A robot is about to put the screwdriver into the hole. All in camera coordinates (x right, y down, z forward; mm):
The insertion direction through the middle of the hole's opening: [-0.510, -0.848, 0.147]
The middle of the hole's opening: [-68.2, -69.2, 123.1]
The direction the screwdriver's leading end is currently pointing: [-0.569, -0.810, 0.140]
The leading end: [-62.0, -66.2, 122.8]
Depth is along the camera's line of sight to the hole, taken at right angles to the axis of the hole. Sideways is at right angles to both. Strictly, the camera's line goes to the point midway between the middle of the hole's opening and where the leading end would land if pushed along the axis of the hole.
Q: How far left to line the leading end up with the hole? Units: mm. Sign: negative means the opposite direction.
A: 4
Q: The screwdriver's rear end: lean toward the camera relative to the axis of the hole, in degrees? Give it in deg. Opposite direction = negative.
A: 0
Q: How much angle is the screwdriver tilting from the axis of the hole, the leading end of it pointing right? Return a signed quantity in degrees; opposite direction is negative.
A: -4
